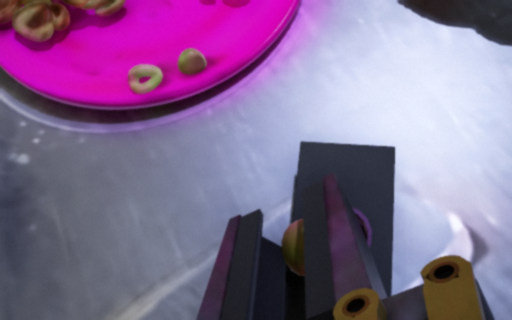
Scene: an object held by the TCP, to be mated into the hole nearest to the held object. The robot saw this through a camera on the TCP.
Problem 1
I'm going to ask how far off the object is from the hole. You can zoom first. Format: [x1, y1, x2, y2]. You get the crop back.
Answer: [220, 130, 410, 320]
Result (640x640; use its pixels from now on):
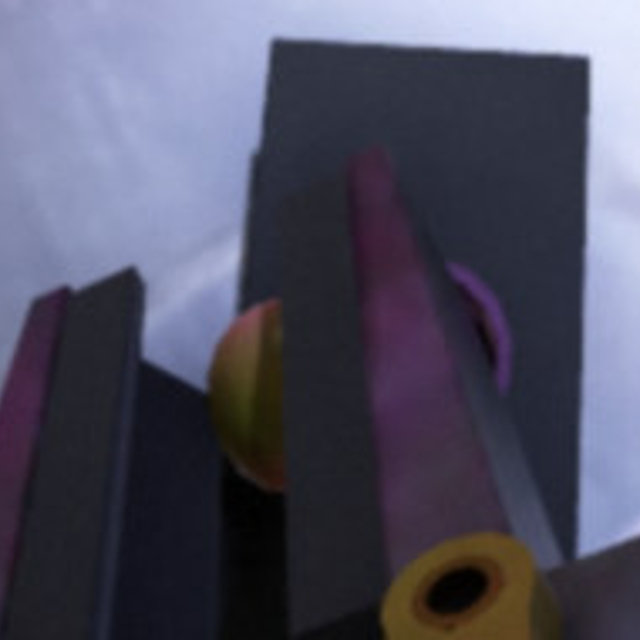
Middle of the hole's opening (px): (412, 368)
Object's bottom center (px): (293, 397)
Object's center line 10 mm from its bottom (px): (280, 373)
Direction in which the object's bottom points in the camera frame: [0.21, 0.39, 0.90]
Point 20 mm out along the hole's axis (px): (415, 307)
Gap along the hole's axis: 3.3 mm
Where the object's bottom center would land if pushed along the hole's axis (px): (294, 406)
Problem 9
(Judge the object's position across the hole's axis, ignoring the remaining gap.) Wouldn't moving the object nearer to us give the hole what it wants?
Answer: No
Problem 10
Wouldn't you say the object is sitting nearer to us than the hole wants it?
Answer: Yes
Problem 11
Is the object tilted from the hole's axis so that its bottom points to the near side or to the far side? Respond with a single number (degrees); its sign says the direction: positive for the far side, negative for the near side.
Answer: 2
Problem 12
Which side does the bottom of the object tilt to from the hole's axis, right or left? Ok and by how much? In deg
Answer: 5 deg right
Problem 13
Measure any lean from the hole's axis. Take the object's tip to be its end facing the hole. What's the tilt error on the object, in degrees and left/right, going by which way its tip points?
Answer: 5° right
